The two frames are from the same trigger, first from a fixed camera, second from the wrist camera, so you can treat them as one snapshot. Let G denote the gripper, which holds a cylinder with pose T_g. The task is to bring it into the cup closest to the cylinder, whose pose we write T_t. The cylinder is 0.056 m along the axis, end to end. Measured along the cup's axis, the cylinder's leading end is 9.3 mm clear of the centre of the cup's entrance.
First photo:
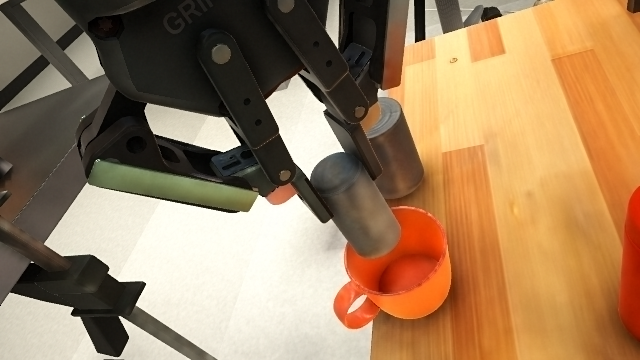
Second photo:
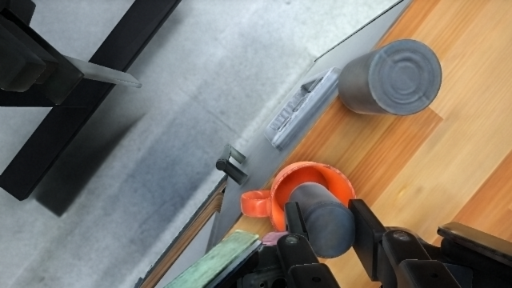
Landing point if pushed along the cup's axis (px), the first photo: (382,247)
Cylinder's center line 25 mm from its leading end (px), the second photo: (317,214)
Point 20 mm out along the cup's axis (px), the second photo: (320,216)
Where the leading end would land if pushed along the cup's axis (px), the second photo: (307,200)
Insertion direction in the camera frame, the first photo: [0.40, 0.66, 0.63]
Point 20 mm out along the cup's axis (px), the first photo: (381,225)
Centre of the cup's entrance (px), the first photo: (392,247)
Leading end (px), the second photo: (310,204)
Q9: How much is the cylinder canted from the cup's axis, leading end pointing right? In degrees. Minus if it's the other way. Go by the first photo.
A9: 3
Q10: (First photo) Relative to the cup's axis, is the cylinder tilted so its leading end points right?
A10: Yes
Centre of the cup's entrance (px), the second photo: (313,206)
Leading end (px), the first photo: (377,237)
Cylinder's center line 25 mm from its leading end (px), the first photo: (358,209)
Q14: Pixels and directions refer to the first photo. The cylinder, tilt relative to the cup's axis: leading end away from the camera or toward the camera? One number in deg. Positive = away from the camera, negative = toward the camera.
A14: -2
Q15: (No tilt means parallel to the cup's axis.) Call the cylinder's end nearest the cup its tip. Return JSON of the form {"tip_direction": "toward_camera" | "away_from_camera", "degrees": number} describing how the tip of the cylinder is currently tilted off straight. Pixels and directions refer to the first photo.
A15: {"tip_direction": "toward_camera", "degrees": 2}
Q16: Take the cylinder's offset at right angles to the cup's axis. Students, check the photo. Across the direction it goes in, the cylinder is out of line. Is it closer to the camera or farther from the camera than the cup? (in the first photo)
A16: Farther
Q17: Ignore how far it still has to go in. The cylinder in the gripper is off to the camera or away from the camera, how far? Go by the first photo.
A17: Away from the camera, 3.6 mm.
